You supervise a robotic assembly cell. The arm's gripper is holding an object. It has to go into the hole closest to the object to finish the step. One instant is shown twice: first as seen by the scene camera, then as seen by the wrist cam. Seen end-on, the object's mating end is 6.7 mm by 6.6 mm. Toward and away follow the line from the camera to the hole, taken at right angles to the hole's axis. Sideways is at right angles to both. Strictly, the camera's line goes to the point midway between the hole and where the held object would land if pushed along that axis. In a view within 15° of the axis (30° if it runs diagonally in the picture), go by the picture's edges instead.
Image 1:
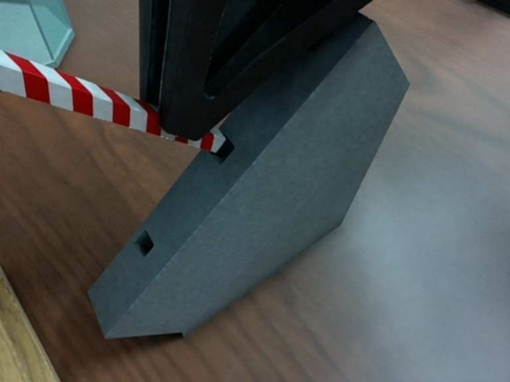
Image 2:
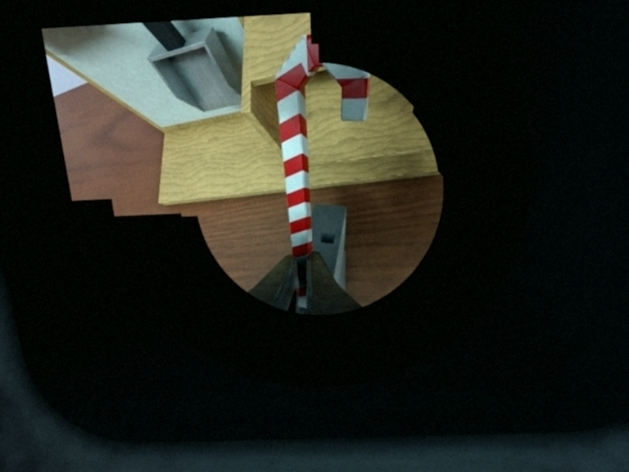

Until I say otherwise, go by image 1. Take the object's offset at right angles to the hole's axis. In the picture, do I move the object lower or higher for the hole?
Move it lower in the picture.
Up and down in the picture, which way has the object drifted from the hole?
Up
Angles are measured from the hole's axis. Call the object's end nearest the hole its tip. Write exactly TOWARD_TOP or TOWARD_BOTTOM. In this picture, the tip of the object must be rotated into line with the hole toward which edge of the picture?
TOWARD_BOTTOM
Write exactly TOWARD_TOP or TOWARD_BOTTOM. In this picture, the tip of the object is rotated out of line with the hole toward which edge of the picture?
TOWARD_TOP
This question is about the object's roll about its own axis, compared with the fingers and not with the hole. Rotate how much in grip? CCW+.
+14°
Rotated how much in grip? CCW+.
-14°
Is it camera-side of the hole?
Yes.
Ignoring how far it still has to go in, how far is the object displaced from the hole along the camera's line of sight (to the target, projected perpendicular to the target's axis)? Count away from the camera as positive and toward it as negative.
-2.0 mm
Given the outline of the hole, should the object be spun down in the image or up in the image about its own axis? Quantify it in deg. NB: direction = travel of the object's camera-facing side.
up, 4°
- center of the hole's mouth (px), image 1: [221, 149]
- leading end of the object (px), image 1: [217, 140]
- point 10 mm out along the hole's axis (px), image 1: [203, 140]
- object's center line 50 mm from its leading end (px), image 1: [83, 97]
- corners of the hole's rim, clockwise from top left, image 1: [223, 132], [235, 147], [220, 166], [208, 151]
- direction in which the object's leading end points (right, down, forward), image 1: [0.61, 0.13, 0.78]
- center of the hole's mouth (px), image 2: [310, 306]
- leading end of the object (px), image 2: [306, 302]
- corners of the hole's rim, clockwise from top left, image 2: [303, 297], [322, 299], [318, 316], [299, 313]
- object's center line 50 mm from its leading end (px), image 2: [299, 205]
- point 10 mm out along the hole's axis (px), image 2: [310, 293]
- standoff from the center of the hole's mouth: 6.1 mm
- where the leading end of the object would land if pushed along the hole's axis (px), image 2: [307, 310]
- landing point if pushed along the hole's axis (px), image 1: [227, 146]
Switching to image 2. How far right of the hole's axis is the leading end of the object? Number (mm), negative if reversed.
-2.0
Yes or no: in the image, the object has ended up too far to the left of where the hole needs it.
Yes
